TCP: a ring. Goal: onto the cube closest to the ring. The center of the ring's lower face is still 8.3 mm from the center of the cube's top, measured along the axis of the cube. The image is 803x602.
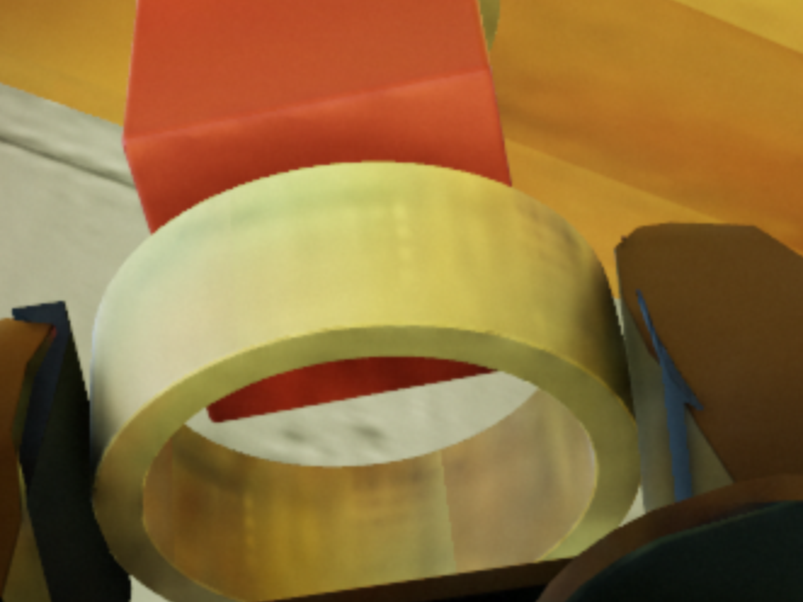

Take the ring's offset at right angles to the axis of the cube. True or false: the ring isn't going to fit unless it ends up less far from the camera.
True

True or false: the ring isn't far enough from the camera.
False

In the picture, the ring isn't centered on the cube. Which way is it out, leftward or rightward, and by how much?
Rightward, 1 mm

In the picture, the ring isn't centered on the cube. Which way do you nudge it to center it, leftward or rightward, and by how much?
Leftward, 1 mm

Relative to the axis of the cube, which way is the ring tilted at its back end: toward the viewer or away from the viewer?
Away

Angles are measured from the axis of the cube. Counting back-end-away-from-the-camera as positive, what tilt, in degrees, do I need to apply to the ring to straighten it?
-15 degrees

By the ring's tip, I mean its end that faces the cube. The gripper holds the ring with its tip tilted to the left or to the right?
The tip is tilted to the left.

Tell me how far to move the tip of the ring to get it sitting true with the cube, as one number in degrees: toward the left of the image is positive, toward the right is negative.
-2°
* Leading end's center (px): (355, 342)
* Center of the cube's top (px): (342, 260)
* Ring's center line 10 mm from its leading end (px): (365, 445)
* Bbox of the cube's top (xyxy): [116, 66, 546, 430]
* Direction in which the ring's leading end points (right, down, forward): [-0.09, -0.79, 0.61]
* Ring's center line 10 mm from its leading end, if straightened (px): (359, 421)
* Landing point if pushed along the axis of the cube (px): (351, 282)
